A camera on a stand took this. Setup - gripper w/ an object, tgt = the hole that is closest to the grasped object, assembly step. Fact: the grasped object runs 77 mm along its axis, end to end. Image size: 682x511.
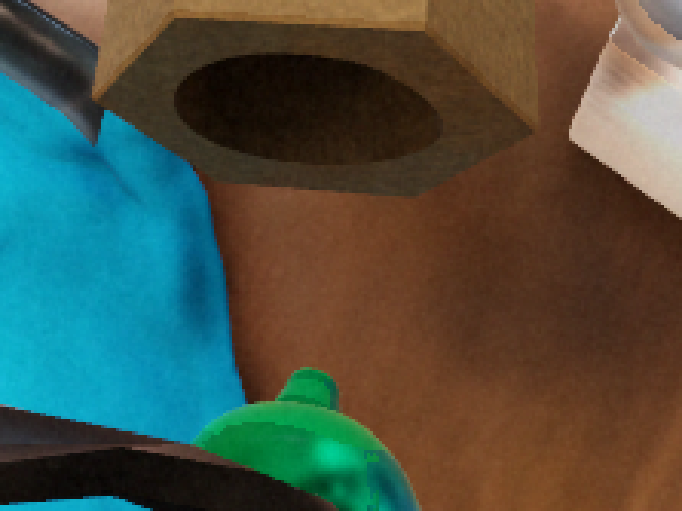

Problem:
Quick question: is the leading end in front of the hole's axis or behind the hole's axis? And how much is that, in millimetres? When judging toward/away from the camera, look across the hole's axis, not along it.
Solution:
behind, 4.3 mm

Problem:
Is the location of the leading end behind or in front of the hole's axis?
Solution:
behind

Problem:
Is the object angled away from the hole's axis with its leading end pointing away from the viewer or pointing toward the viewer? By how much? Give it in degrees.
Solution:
toward, 3°

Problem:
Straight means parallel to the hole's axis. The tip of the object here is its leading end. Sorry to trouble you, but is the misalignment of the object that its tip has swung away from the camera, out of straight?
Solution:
No

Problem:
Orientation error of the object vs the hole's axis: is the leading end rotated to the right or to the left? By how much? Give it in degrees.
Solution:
right, 3°

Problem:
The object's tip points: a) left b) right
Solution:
b

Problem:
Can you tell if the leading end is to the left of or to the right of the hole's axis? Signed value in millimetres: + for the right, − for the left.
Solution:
2.5

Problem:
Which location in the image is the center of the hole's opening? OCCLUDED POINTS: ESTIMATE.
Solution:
(306, 116)

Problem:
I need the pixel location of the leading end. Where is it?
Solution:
(314, 371)

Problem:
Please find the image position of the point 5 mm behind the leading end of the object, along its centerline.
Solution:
(309, 423)

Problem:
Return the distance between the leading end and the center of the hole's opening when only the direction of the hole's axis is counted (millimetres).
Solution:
25.6 mm

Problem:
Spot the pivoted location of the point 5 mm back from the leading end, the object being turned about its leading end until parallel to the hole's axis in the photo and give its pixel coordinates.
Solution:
(311, 423)

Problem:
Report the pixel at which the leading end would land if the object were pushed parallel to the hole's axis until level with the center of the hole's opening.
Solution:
(328, 134)
